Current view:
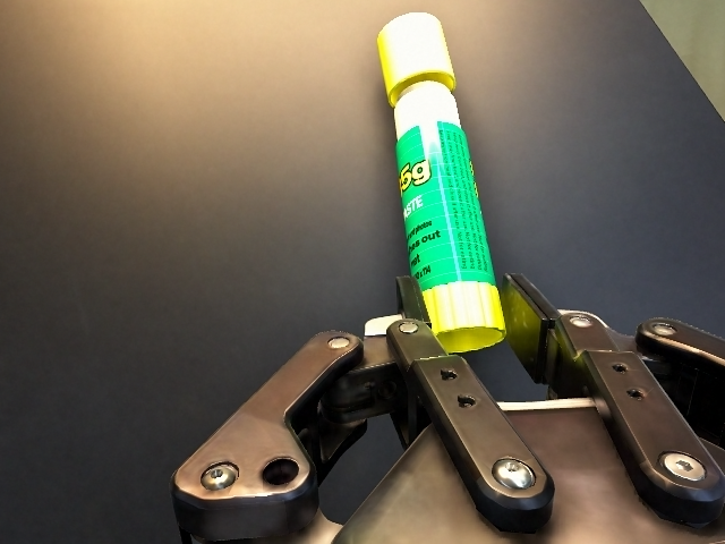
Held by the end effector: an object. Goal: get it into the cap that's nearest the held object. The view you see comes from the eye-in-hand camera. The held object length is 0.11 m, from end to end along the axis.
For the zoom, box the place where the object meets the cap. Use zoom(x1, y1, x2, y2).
zoom(260, 0, 590, 330)
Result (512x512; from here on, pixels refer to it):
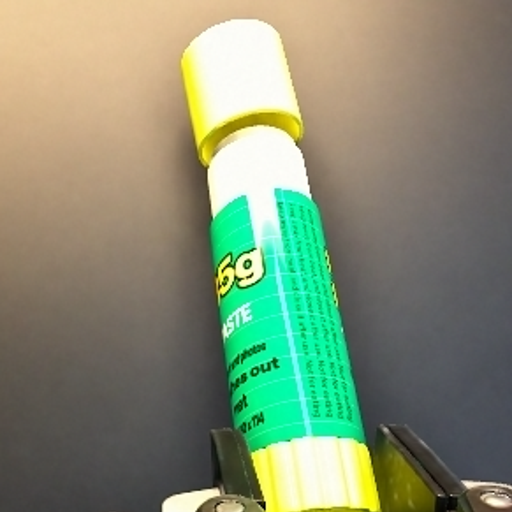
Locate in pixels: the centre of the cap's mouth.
(250, 144)
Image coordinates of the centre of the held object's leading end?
(253, 158)
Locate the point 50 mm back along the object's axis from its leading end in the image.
(277, 305)
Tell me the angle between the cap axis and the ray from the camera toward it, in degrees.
58°
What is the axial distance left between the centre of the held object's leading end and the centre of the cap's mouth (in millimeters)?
4 mm
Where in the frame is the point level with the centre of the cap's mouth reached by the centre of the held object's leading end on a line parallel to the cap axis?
(250, 147)
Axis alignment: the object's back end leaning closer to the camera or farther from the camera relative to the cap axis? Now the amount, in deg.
closer, 12°
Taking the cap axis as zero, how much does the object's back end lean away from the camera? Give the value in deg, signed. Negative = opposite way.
-12
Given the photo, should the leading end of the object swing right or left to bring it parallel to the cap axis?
left
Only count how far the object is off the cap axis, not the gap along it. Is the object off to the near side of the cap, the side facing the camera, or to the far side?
far
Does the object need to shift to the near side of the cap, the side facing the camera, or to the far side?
near
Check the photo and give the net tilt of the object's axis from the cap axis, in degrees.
13°
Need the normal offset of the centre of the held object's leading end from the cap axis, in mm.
2 mm
